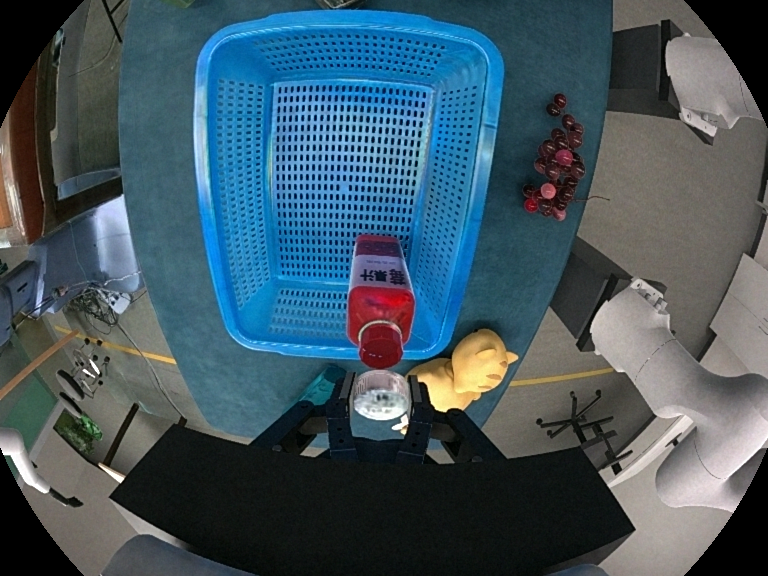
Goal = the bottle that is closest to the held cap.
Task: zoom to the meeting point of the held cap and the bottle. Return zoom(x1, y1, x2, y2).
zoom(330, 330, 430, 430)
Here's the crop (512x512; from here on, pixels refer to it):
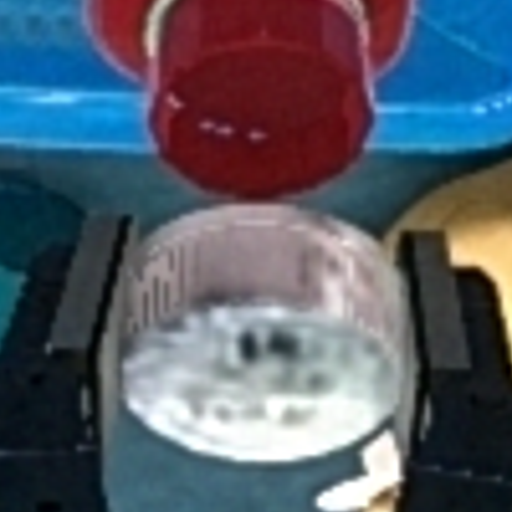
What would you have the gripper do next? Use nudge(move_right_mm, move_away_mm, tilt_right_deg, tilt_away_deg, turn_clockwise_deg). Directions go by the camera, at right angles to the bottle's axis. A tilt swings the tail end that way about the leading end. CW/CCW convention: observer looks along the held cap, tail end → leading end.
nudge(0.9, -12.5, 4, 0, 0)
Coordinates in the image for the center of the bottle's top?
(261, 123)
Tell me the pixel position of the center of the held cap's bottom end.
(262, 295)
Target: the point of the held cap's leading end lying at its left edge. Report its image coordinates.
(123, 292)
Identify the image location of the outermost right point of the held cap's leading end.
(402, 295)
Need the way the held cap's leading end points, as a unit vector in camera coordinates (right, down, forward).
[0.03, -0.53, 0.85]
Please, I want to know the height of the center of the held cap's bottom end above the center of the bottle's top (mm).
23 mm
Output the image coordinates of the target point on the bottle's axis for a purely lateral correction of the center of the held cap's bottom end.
(266, 239)
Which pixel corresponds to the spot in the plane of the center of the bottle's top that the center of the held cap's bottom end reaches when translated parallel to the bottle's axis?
(257, 180)
